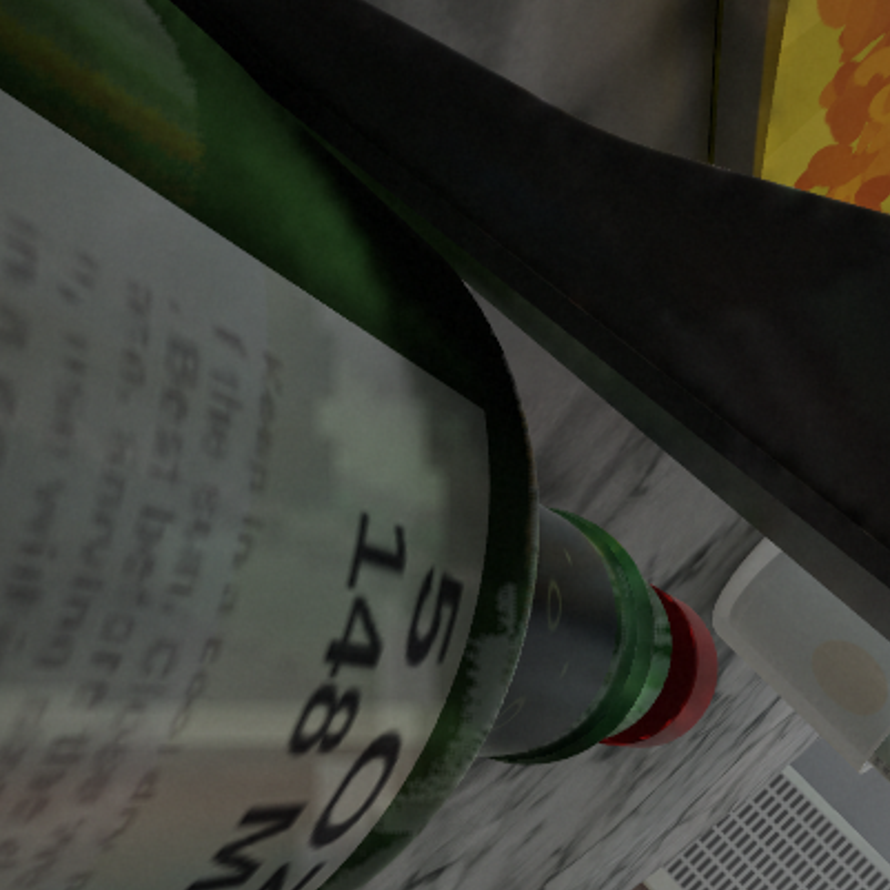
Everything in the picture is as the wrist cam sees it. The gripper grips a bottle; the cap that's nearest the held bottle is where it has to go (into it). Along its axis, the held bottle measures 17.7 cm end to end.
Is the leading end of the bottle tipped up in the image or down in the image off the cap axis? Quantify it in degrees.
up, 1.3 degrees
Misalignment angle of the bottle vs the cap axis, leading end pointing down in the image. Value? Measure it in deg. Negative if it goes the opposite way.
-1.3
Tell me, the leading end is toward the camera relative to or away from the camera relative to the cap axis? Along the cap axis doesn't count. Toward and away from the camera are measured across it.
toward
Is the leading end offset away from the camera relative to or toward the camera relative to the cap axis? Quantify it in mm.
toward, 3.8 mm
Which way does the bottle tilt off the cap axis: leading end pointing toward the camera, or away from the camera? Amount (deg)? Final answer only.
away, 0.8 degrees
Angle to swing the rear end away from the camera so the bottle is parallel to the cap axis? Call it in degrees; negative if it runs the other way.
0.8
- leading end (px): [580, 646]
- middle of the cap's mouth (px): [615, 660]
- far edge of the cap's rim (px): [543, 637]
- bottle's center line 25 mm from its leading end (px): [503, 627]
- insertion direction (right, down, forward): [0.33, 0.20, 0.92]
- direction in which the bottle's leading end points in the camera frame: [0.32, 0.17, 0.93]
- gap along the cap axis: 27.1 mm
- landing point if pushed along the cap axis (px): [641, 666]
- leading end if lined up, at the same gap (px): [550, 639]
